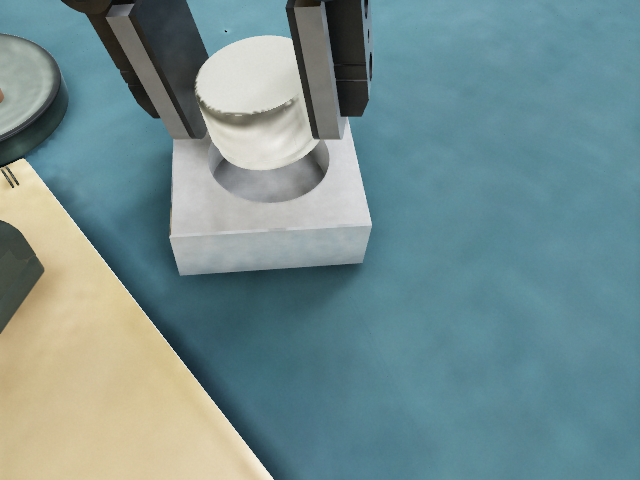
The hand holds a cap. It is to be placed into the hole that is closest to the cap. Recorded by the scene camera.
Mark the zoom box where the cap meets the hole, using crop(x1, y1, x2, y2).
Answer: crop(160, 60, 370, 270)
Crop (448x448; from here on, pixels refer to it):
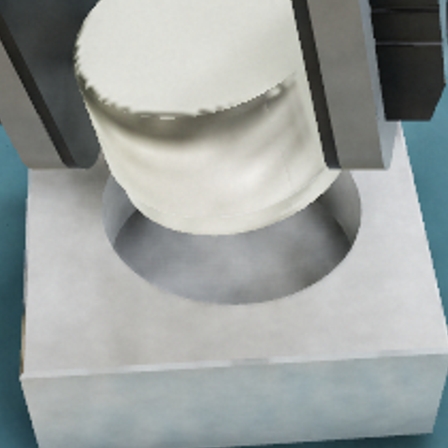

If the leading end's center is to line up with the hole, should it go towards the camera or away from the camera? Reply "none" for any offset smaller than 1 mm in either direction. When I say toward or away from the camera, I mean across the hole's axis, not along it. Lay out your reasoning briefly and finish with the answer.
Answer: Leading end at [236, 147], hole at [232, 204]
Gap along the axis ≈ 6.1 mm
Pushed straight in, it lands at [236, 182]
Its miss has a component of 22.0 px away from the camera
Scale that way ≈ 5.57 px/mm
Offset = 22.0 / 5.57 = 3.9 mm
Answer: Towards

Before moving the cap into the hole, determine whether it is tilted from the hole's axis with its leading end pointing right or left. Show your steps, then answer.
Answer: Leading end at [236, 147]
10 mm back along its center line: [217, 86]
If it were straight, that would be at [236, 84]
The difference has a component of 18.9 px left
At about 8.43 px/mm, that's 18.9 / 8.43 = 2.2 mm
Its back end leans asin(2.2 / 10) = 13° that way, so its leading end points right
Answer: Right

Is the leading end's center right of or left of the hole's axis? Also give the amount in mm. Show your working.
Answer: Leading end at [236, 147], hole at [232, 204]
Gap along the axis ≈ 6.1 mm
Pushed straight in, it lands at [236, 182]
Its miss has a component of 3.8 px right
Scale that way ≈ 7.73 px/mm
Offset = 3.8 / 7.73 = 0.5 mm
Answer: Right, 0.5 mm

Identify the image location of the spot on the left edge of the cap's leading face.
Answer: [121, 165]

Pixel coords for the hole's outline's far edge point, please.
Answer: [232, 115]

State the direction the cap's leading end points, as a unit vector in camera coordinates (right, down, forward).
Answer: [0.15, 0.56, 0.82]

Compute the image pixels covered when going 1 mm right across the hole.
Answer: 7.8
